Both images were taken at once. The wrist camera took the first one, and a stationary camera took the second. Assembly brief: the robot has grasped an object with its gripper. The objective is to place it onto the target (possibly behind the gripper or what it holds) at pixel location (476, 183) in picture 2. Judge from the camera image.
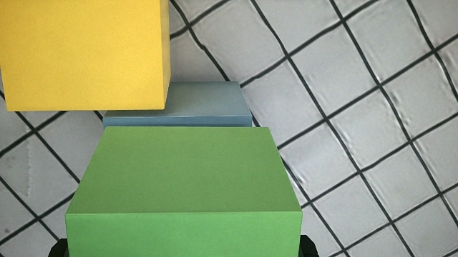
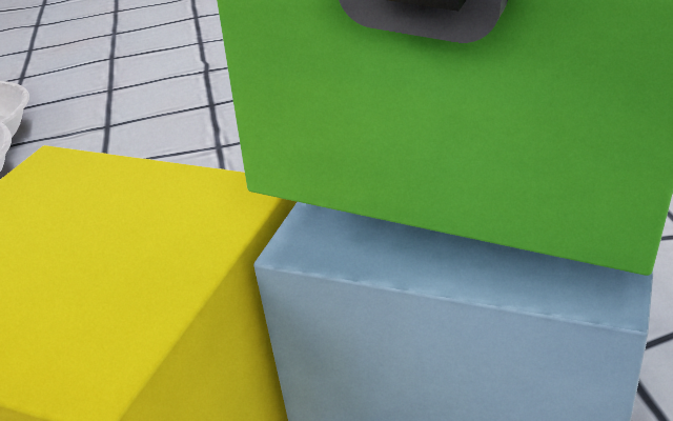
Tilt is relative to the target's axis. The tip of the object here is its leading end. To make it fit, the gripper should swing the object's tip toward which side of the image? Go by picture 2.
Right

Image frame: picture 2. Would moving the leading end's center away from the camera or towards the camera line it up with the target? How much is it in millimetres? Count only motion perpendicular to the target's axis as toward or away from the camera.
Towards, 3.7 mm

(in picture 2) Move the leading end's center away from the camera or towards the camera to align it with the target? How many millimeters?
Towards, 3.7 mm

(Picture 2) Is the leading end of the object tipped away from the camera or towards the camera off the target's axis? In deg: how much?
Away, 1°

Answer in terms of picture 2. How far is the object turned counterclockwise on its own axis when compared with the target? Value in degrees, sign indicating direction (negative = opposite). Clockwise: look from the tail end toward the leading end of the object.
-1
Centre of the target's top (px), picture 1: [180, 184]
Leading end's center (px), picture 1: [188, 195]
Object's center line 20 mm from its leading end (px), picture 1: [187, 218]
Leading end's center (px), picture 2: [481, 126]
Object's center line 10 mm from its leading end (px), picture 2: [485, 82]
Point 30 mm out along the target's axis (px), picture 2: [477, 48]
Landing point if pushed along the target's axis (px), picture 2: [481, 173]
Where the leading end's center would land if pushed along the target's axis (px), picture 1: [188, 184]
